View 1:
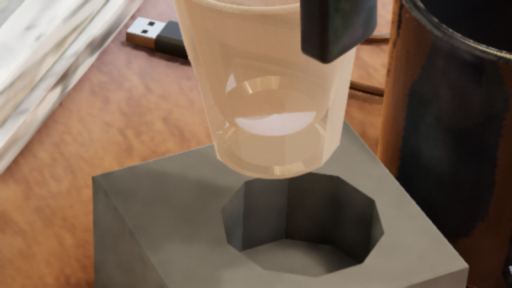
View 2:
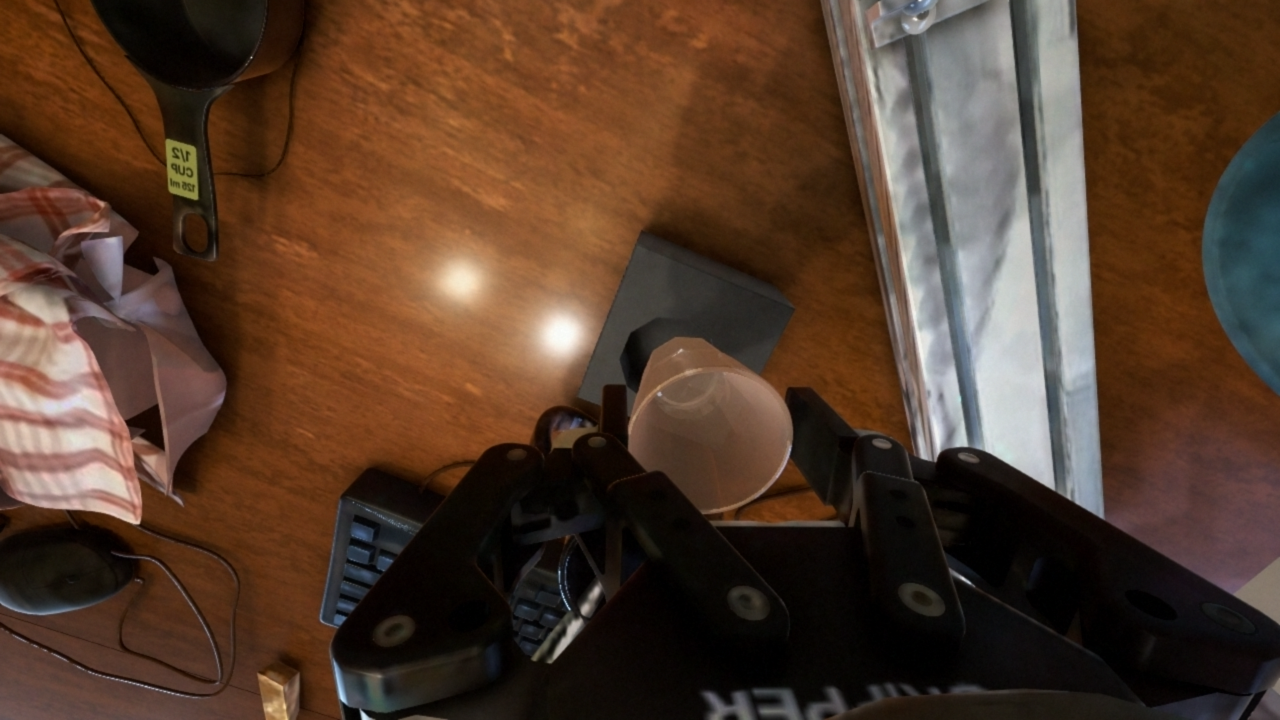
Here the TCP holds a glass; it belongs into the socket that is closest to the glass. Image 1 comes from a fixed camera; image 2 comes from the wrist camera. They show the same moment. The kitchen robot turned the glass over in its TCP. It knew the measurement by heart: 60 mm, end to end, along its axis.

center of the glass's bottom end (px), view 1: [275, 143]
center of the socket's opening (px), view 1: [302, 221]
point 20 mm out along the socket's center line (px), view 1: [306, 167]
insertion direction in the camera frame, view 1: [-0.04, 0.78, 0.62]
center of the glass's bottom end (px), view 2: [684, 374]
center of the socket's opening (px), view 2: [668, 363]
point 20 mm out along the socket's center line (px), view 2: [668, 379]
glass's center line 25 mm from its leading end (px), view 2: [693, 399]
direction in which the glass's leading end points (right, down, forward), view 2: [-0.05, -0.35, 0.94]
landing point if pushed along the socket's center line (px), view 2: [682, 351]
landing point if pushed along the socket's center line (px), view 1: [271, 221]

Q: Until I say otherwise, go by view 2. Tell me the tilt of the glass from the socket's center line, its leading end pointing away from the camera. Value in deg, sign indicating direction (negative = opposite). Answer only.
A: 1

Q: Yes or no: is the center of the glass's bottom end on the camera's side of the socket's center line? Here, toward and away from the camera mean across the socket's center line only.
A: yes

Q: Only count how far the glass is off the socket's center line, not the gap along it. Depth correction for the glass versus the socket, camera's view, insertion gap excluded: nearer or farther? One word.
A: farther

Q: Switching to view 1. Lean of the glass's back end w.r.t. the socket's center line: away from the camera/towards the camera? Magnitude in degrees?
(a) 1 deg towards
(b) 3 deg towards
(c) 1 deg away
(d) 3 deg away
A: d

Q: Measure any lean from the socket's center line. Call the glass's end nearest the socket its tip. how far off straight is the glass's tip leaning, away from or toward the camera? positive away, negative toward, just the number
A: -3°
